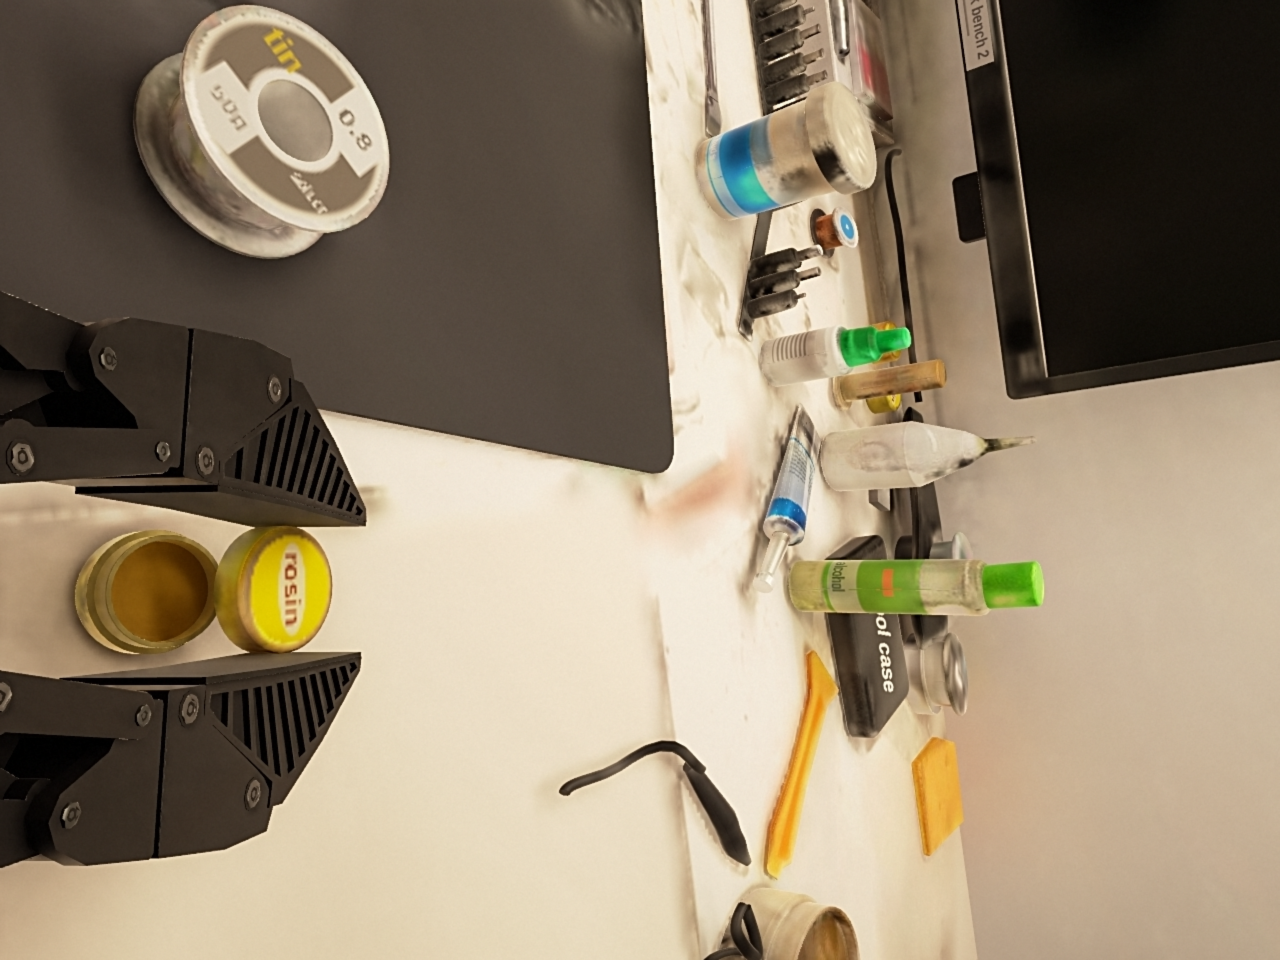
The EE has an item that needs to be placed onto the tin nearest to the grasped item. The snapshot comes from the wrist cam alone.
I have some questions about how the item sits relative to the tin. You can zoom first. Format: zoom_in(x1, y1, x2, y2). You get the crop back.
zoom_in(100, 360, 470, 730)
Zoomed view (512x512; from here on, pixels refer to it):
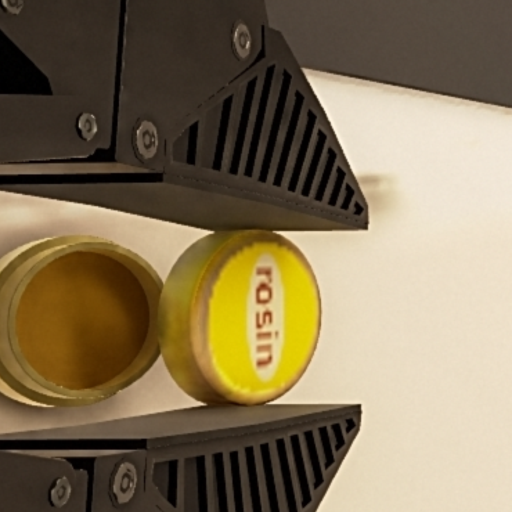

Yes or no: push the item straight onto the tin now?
No. Swing the item's rear end 17° towards the camera, pivoting on its leading end. Move the item 1.0 mm up in the image and 14.4 mm towards the camera. Then push it straight on.
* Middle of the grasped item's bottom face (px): (228, 317)
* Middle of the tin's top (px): (93, 319)
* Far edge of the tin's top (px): (172, 315)
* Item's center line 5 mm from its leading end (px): (251, 317)
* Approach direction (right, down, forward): [-0.79, 0.11, 0.61]
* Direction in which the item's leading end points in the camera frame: [-0.94, 0.06, 0.35]
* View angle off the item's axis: 46°
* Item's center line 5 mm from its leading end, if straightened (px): (243, 316)
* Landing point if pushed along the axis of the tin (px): (177, 320)
